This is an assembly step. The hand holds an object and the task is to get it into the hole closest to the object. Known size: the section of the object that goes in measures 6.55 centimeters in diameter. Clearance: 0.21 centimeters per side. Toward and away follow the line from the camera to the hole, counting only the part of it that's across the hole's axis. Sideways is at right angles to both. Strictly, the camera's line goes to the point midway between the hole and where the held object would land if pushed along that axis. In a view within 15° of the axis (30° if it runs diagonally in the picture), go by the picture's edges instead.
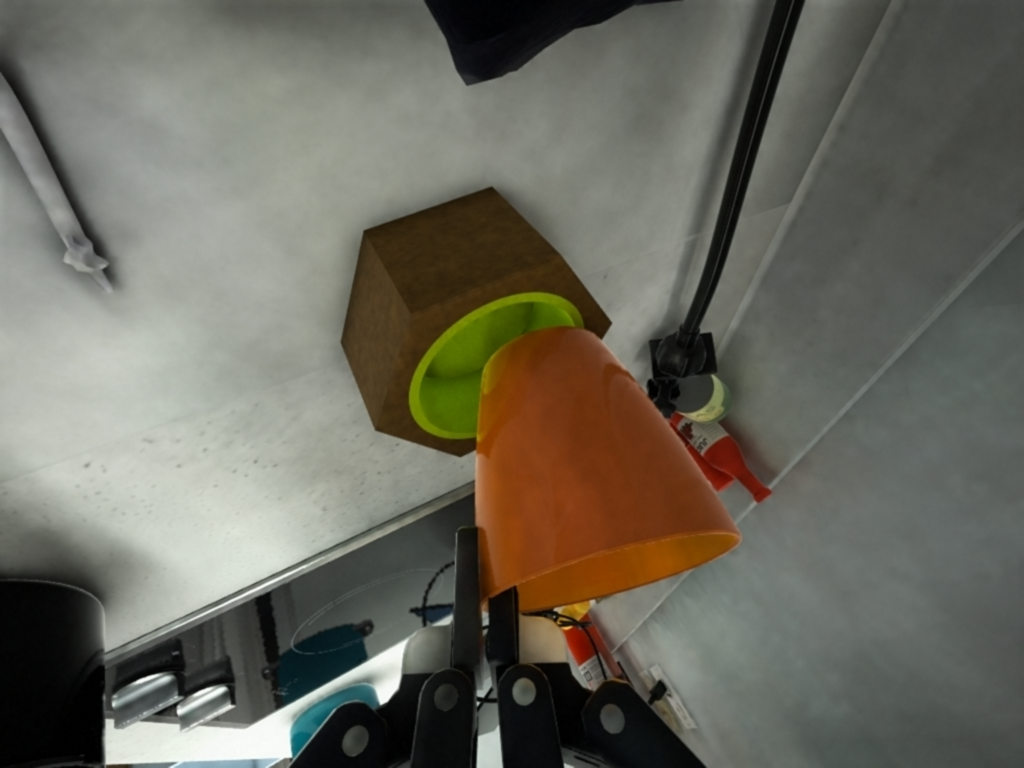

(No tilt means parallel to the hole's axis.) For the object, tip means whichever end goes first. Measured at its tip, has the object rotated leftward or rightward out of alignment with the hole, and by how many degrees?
Rightward, 16°
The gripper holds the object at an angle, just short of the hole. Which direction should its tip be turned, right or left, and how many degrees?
Left, 16 degrees
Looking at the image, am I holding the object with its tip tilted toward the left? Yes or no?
No
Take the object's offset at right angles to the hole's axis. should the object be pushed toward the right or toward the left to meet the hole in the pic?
toward the left
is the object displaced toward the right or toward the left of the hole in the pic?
toward the right
